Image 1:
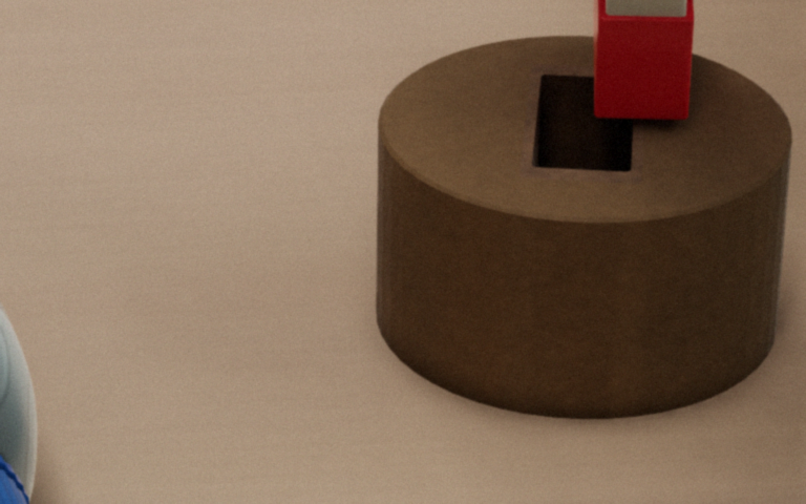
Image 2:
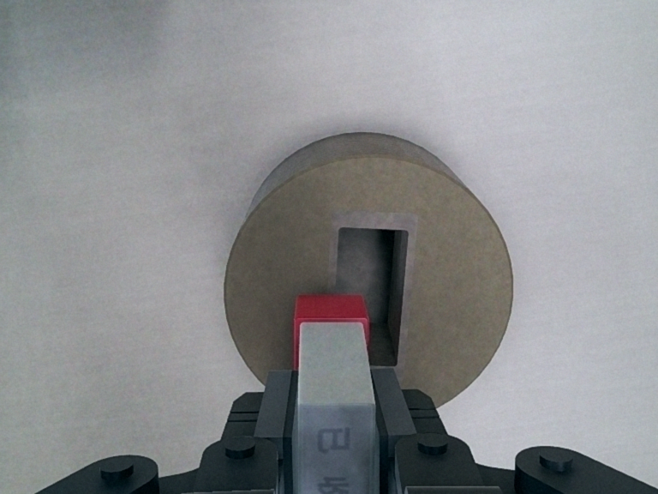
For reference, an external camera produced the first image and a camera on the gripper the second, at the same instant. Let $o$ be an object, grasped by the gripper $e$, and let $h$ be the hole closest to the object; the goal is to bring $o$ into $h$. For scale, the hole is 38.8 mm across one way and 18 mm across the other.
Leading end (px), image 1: [639, 64]
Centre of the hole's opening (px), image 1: [584, 121]
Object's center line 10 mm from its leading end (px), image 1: [641, 19]
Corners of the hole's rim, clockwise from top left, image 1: [541, 74], [635, 79], [630, 172], [531, 166]
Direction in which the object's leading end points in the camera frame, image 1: [0.00, 0.81, 0.59]
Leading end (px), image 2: [329, 364]
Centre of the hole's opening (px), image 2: [368, 299]
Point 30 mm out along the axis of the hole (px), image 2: [377, 348]
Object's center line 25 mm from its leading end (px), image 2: [331, 401]
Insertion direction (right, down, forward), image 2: [-0.01, -0.30, 0.96]
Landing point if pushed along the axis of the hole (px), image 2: [329, 357]
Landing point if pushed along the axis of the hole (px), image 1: [638, 83]

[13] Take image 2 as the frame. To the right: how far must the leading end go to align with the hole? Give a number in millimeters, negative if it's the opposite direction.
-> 12

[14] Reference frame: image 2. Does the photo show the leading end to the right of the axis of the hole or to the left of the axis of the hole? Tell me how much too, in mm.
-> 12 mm left

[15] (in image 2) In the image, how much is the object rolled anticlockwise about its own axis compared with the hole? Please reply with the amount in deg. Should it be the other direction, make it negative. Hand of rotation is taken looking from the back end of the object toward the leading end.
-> 2

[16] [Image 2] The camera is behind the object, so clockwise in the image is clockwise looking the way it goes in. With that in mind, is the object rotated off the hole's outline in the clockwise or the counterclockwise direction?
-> It's rotated off in the counterclockwise direction.

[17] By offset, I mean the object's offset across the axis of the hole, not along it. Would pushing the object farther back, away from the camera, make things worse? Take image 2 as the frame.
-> Yes

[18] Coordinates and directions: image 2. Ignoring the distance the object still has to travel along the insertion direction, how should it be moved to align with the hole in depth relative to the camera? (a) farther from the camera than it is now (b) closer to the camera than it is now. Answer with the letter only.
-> b

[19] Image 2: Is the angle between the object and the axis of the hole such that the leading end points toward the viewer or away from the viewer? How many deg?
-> 7° away

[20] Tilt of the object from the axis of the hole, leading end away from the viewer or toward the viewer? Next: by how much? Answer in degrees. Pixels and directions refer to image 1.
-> 7° away

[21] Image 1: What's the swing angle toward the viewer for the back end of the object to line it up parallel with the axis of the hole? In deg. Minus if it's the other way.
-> -7
